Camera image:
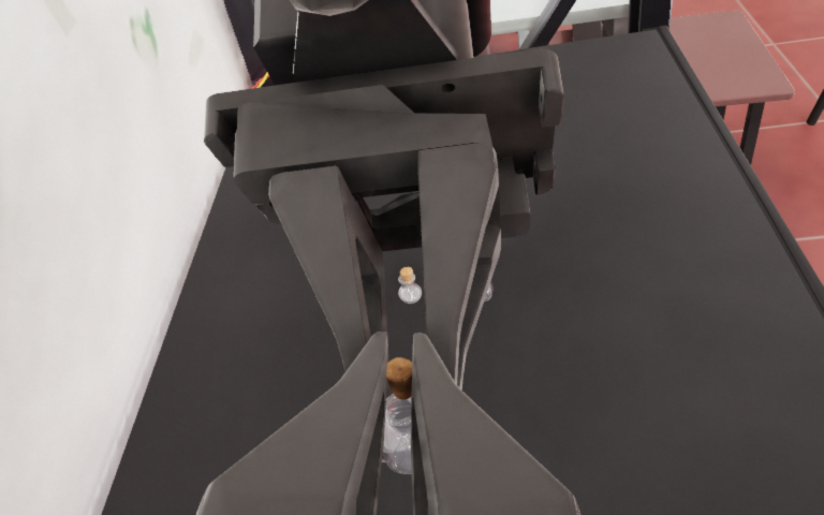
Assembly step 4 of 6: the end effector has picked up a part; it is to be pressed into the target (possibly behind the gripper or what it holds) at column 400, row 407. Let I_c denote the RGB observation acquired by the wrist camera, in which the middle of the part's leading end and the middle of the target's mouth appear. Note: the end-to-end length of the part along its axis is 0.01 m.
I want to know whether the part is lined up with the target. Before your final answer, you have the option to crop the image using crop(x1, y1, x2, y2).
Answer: crop(360, 340, 470, 450)
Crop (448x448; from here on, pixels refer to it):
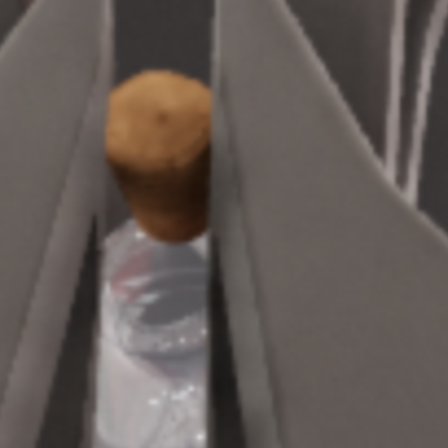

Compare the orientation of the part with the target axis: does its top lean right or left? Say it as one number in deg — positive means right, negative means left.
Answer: 0.3

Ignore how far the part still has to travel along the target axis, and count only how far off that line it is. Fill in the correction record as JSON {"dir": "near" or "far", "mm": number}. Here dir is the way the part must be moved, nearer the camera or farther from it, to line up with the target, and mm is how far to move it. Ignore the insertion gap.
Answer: {"dir": "near", "mm": 2.5}

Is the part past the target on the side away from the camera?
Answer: Yes

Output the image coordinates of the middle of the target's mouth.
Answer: (165, 273)

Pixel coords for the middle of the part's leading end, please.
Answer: (180, 215)

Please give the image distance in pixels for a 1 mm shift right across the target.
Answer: 16.1

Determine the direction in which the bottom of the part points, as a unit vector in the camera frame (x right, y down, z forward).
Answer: [0.15, 0.73, 0.67]

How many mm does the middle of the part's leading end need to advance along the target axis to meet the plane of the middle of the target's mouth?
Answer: 1.9 mm

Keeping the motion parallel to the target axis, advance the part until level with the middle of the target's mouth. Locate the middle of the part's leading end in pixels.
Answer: (185, 233)

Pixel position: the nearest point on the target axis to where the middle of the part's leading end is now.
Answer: (160, 256)
